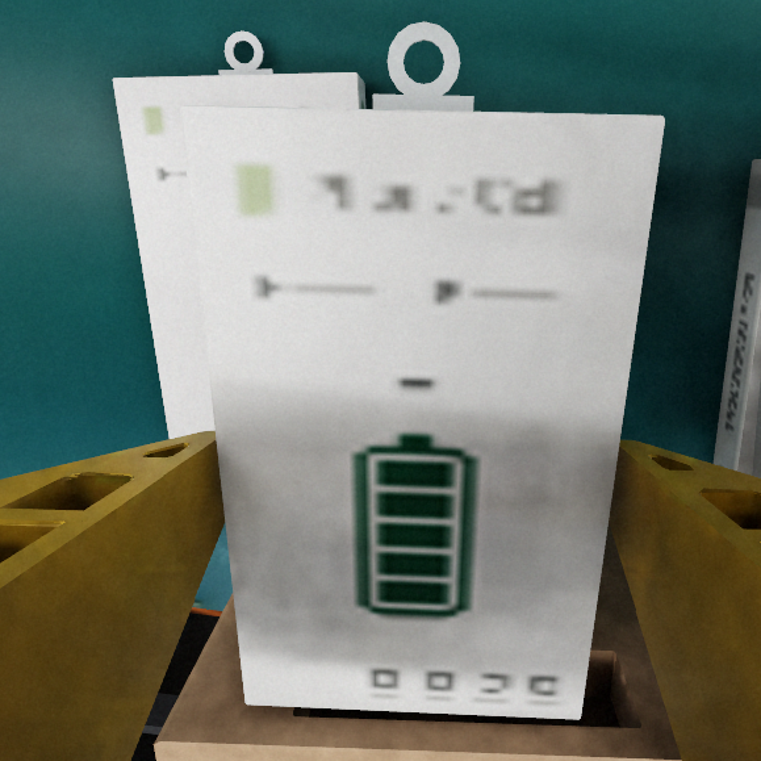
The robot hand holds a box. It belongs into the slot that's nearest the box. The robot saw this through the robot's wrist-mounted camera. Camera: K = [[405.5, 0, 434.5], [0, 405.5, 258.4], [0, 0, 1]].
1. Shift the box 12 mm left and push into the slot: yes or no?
No. That move goes the wrong way. Move the box 12 mm right. Then slide it straight in.

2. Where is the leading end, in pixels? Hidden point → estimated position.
[413, 679]

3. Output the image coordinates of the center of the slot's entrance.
[463, 681]

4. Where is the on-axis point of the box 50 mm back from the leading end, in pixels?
[416, 509]

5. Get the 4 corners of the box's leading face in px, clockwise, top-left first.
[267, 642], [565, 655], [581, 721], [244, 706]

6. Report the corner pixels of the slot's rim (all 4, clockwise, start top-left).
[313, 642], [615, 650], [642, 728], [291, 716]

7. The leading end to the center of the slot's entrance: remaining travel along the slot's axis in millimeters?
2 mm

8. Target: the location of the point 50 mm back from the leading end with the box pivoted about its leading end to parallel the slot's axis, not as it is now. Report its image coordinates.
[410, 503]

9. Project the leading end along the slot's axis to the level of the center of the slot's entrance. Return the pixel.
[413, 684]
